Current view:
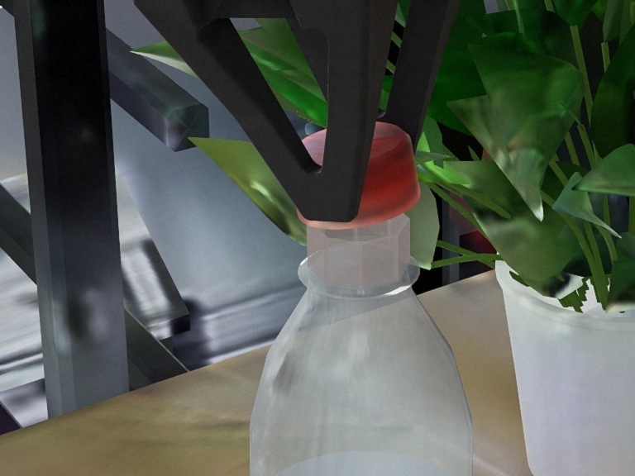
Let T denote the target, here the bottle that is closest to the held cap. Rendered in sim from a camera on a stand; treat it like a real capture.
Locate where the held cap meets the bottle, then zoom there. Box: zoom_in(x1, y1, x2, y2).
zoom_in(240, 100, 420, 280)
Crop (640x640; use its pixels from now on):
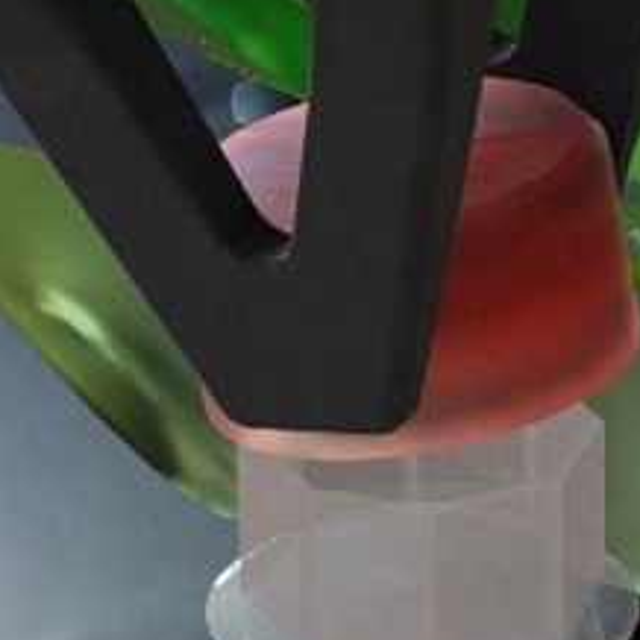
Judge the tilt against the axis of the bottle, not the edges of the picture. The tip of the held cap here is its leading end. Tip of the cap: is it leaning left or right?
Right.
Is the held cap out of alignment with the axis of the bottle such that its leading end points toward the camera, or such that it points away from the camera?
Toward
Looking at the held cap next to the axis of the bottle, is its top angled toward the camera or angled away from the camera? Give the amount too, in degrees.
4.0° away
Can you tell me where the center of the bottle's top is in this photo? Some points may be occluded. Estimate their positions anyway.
(421, 428)
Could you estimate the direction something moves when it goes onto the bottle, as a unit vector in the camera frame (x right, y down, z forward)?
[0.02, 0.89, 0.46]
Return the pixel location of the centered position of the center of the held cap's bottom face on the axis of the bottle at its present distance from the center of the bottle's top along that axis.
(420, 365)
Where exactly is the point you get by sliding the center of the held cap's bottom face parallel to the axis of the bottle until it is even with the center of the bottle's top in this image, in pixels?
(423, 430)
